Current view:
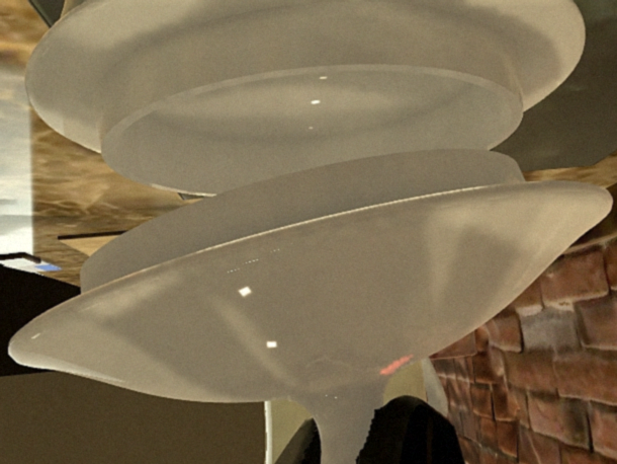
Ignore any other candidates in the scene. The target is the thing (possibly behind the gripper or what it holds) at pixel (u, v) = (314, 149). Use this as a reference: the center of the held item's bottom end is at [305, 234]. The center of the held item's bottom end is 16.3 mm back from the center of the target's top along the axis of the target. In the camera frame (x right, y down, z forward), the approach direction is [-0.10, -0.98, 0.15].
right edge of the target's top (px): [516, 130]
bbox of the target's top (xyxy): [105, 65, 523, 197]
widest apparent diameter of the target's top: 420 px
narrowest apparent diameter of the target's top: 129 px
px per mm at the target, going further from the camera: 1.6
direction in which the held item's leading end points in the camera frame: [-0.24, -0.95, 0.19]
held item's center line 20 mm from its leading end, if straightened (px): [315, 349]
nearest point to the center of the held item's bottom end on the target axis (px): [322, 236]
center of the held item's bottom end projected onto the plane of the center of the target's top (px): [296, 144]

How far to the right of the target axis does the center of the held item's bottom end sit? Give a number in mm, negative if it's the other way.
-3.1

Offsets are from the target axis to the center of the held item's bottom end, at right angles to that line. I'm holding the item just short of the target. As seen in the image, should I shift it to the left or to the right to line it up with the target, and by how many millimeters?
To the right, 3.1 mm

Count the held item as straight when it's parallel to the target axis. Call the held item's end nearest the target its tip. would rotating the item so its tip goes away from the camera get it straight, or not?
no

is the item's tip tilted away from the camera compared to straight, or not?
yes

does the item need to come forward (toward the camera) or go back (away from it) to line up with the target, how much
back, 4.1 mm

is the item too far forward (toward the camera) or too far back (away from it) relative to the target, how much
too far forward, 4.1 mm

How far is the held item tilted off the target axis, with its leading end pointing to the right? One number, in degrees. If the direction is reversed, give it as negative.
-8

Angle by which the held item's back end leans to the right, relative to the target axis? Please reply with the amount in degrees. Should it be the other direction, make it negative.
8
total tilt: 9°
